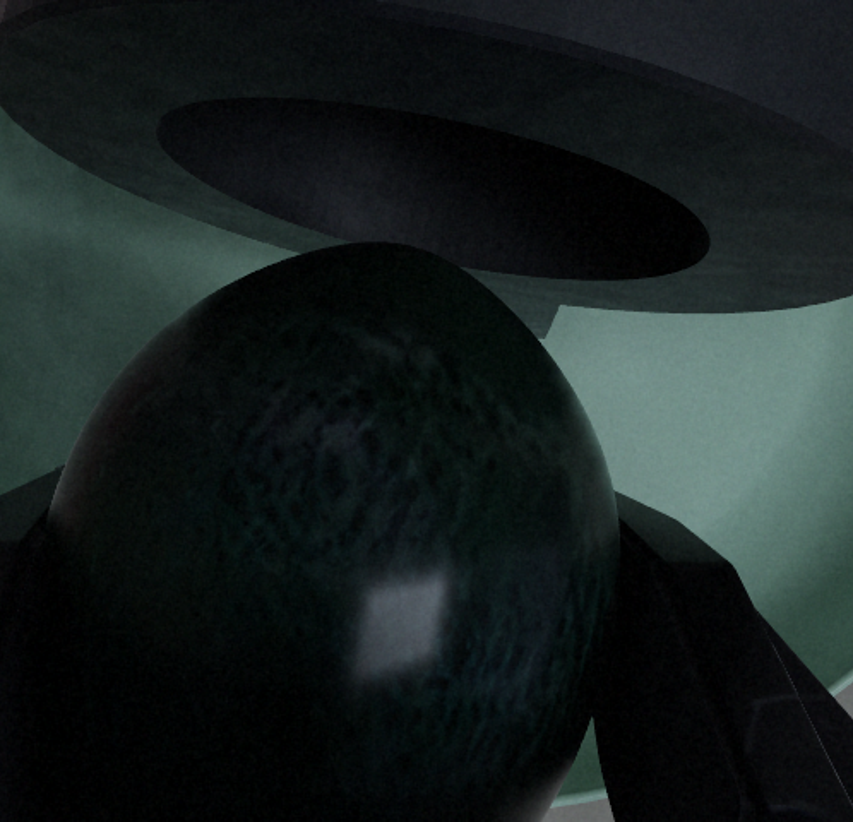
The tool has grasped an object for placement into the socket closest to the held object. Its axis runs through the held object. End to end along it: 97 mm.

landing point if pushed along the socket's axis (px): [425, 181]
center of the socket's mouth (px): [427, 205]
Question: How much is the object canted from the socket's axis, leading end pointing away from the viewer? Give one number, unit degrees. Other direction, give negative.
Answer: -10.9
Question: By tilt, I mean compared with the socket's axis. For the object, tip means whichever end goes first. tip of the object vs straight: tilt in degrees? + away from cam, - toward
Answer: -10.9°
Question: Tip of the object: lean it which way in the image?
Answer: Left
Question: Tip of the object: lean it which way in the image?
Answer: Left
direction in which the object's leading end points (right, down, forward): [0.24, -0.96, -0.15]
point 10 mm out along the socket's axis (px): [407, 297]
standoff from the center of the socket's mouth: 6.5 mm
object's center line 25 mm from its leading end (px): [350, 488]
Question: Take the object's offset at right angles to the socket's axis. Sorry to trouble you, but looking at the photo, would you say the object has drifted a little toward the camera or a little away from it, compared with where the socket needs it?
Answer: toward
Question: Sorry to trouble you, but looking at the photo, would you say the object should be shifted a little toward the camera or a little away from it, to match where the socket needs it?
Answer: away
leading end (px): [411, 245]
